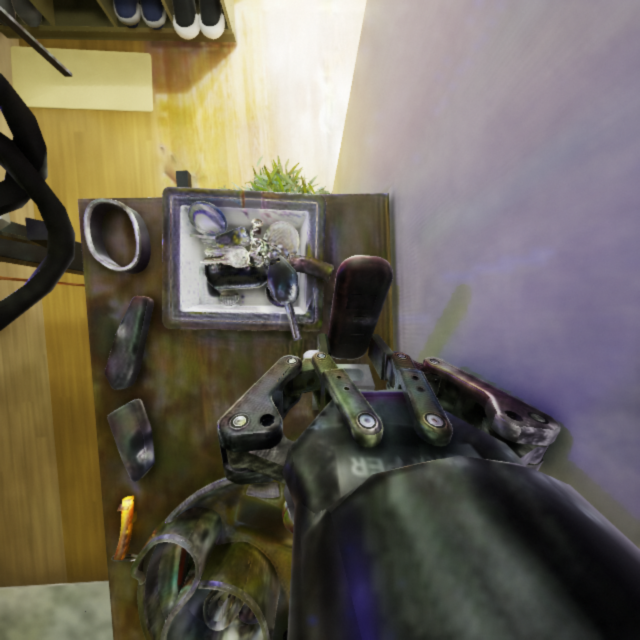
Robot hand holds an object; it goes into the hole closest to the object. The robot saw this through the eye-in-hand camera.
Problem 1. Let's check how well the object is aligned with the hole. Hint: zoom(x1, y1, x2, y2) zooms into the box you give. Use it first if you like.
zoom(230, 220, 430, 420)
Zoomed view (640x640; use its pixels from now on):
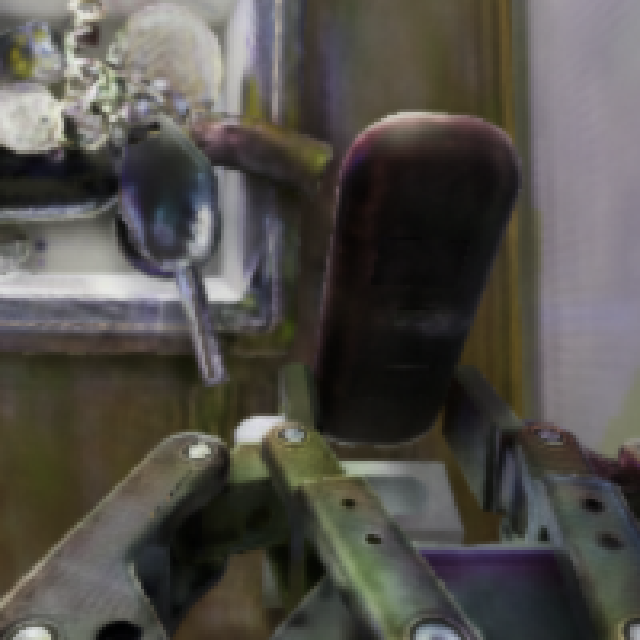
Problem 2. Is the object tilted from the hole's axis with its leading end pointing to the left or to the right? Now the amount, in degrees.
left, 2.3 degrees
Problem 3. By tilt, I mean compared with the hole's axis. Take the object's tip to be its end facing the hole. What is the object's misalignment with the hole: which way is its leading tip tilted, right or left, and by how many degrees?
Left, 2.3 degrees
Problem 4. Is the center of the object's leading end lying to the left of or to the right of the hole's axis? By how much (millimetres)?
left, 2.7 mm
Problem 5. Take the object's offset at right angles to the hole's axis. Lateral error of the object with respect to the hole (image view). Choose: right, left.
Left
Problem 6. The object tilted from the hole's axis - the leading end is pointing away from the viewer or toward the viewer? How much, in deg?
away, 7.7 degrees
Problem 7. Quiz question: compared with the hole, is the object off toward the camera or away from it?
Away from it
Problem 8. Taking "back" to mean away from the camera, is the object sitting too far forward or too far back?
too far back
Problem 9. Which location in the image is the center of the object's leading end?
(368, 434)
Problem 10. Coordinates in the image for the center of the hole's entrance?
(366, 493)
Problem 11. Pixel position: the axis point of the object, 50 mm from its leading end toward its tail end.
(399, 306)
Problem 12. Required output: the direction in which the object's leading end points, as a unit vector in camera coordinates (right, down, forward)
[-0.06, 0.73, 0.68]
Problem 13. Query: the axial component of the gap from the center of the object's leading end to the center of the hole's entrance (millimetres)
21.0 mm
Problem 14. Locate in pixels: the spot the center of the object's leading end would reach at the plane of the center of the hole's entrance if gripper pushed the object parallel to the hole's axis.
(359, 483)
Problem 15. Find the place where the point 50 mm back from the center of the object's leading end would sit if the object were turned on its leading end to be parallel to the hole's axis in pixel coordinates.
(393, 289)
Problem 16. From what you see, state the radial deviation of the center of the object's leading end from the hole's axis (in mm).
4.3 mm
